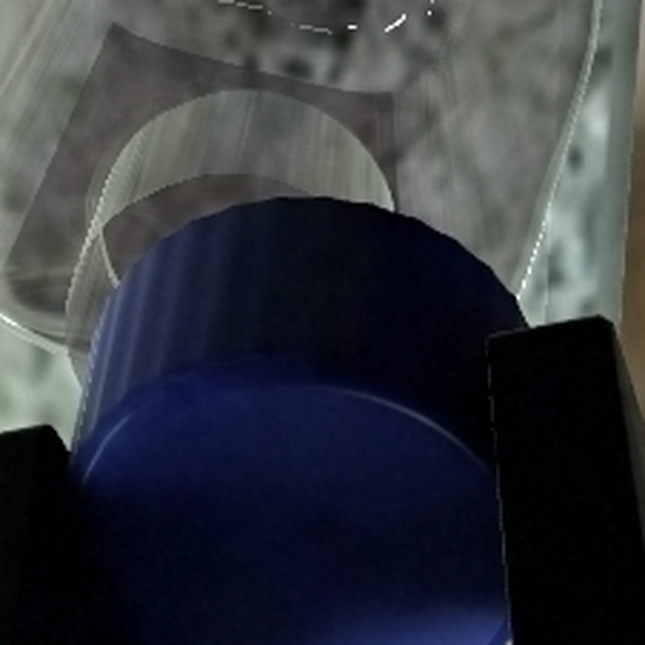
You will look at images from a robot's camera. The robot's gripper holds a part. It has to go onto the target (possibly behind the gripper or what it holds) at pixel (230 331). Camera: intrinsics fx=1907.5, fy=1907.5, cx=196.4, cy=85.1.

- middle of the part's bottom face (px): (314, 385)
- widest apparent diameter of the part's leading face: 454 px
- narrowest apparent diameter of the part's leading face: 355 px
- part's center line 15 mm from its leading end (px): (301, 538)
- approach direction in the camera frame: [0.08, -0.30, 0.95]
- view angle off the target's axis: 25°
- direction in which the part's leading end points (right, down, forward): [0.10, -0.49, 0.86]
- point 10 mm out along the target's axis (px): (222, 391)
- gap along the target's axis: 14 mm
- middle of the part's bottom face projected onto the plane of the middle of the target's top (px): (317, 302)
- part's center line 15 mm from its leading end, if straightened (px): (309, 496)

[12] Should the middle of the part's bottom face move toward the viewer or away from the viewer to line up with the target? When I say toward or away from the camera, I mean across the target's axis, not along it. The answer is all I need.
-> away

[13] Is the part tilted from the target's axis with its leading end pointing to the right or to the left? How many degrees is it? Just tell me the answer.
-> right, 1°

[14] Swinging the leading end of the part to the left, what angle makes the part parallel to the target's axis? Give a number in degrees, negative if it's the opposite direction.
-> 1

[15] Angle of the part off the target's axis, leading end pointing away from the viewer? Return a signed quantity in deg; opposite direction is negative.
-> -12

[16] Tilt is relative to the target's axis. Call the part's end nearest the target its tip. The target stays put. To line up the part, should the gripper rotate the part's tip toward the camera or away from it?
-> Rotate the tip 12° away from the camera.

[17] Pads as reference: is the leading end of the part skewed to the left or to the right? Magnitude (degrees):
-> left, 1°
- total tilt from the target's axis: 12°
